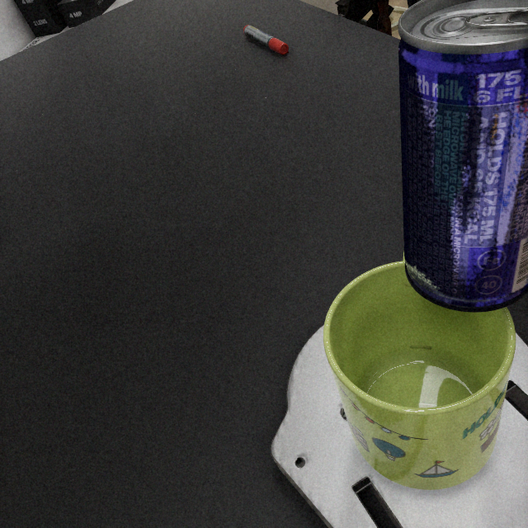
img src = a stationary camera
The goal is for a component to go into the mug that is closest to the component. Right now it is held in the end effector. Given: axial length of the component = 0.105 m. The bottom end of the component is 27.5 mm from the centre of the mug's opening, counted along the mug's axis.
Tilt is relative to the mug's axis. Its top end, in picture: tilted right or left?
right
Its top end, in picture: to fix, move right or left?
left
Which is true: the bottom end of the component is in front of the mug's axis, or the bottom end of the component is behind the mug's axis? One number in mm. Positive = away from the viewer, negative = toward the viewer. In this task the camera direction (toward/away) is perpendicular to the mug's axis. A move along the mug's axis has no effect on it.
13.0
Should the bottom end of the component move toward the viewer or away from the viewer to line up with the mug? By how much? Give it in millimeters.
13.0 mm toward
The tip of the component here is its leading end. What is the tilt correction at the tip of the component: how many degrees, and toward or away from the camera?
5° away from the camera
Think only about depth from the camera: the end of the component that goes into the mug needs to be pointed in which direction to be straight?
Away from the camera
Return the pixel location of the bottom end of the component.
[467, 267]
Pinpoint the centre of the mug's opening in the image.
[413, 327]
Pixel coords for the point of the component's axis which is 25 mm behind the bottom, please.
[471, 221]
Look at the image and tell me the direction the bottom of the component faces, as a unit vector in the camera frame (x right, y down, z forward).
[0.21, 0.73, 0.66]
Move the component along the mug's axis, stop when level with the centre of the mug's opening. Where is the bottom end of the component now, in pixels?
[465, 306]
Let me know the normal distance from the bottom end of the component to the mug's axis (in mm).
26.3
